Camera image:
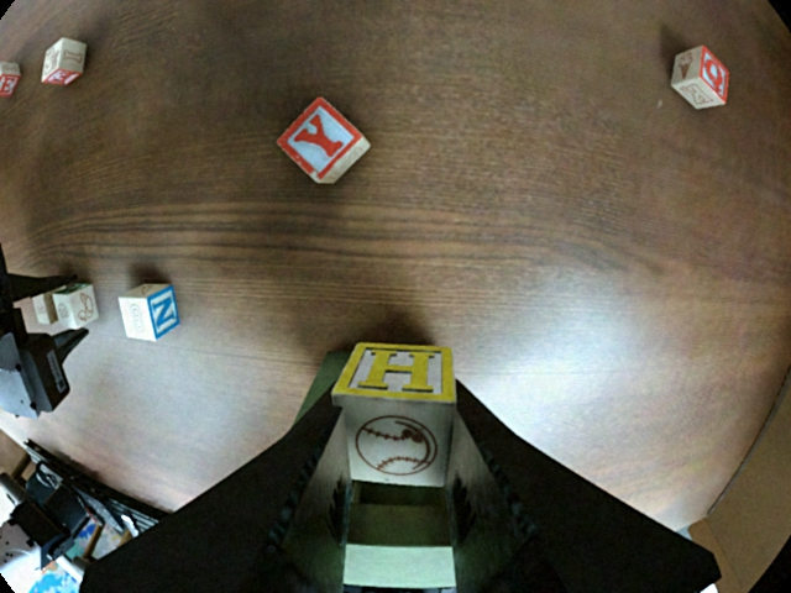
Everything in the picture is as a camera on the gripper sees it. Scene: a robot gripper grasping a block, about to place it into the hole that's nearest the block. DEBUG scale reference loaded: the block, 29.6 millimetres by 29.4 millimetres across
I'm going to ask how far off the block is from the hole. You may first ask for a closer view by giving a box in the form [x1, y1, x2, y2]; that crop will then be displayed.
[280, 303, 570, 593]
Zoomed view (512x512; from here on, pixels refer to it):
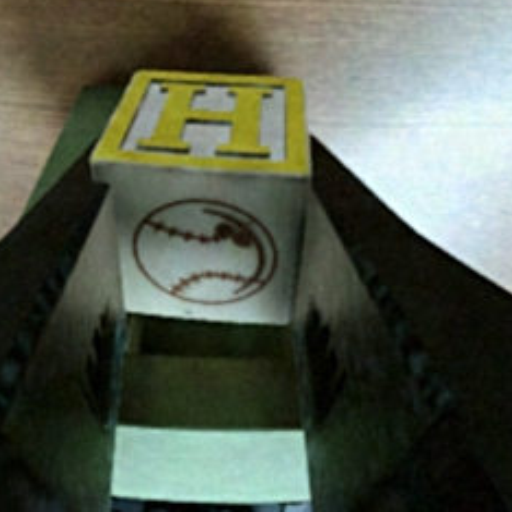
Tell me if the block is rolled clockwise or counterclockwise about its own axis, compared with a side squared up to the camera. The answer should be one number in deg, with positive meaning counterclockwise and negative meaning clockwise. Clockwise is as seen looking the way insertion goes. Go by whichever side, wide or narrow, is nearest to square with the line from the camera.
-6
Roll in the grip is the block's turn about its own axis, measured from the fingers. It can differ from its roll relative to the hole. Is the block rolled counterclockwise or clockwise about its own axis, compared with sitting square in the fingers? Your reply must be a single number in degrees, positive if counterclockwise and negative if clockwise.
-8
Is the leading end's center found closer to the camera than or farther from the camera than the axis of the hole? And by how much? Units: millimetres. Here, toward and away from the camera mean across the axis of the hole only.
Closer, 7.7 mm
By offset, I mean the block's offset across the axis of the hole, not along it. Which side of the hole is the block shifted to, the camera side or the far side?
The camera side, 7.7 mm.
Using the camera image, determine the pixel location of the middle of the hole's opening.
(207, 300)
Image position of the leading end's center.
(209, 259)
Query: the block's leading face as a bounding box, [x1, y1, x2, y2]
[107, 203, 293, 326]
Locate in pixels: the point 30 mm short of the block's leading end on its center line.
(210, 115)
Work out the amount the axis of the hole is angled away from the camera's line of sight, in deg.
42°
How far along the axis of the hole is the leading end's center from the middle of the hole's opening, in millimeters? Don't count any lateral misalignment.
20.0 mm
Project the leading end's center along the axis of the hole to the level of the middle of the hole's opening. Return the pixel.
(208, 328)
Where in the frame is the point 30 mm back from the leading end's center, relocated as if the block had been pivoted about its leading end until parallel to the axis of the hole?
(210, 116)
